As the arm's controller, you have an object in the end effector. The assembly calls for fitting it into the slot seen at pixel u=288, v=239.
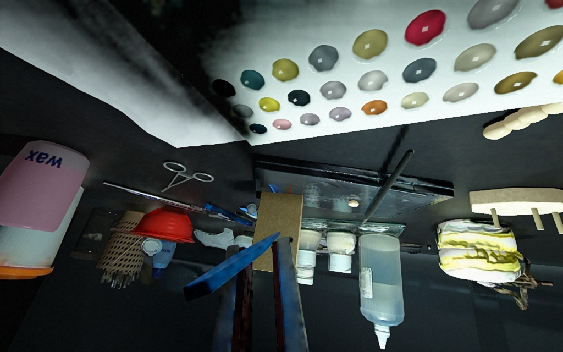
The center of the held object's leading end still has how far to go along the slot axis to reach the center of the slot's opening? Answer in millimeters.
Unclear when looking along the axis: probably 7 to 27 mm. A side view would help.
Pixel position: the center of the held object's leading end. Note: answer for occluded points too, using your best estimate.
(277, 233)
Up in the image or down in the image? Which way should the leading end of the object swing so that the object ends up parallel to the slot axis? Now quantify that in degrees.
12° down
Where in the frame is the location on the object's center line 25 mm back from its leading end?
(273, 236)
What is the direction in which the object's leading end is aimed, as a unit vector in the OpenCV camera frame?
[0.08, 0.20, 0.98]
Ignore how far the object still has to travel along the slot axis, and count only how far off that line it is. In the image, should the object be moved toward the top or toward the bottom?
Bottom
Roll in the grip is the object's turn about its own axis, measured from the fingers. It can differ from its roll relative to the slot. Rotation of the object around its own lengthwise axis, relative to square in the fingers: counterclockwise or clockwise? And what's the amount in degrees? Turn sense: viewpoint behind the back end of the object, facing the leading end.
Unclear from this view: probably between 14° clockwise and 16° counterclockwise. I'd look again from closer, or from another side.
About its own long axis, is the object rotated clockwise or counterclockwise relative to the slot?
counterclockwise
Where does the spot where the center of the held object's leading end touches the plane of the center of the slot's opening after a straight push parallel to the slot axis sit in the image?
(278, 236)
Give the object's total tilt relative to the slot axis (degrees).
12
